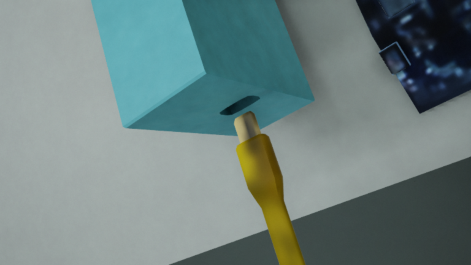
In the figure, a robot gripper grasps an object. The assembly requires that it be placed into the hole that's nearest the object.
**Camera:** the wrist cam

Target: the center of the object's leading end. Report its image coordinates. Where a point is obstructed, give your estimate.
(243, 115)
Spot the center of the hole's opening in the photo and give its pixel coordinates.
(239, 105)
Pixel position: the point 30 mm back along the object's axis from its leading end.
(280, 228)
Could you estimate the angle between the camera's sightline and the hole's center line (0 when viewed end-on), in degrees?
71°
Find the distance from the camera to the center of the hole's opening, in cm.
11.2 cm
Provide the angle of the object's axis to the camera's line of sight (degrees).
72°
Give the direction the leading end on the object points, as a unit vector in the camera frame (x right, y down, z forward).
[-0.29, -0.91, 0.28]
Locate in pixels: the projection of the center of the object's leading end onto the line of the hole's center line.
(244, 120)
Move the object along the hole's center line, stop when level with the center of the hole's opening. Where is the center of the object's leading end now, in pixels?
(237, 100)
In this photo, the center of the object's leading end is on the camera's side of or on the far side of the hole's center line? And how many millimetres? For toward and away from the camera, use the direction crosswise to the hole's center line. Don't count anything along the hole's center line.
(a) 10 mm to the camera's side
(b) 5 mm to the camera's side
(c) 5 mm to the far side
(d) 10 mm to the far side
b
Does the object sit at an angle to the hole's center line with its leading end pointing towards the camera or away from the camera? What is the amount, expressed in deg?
0°
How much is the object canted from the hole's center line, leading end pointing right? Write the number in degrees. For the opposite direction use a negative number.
+1
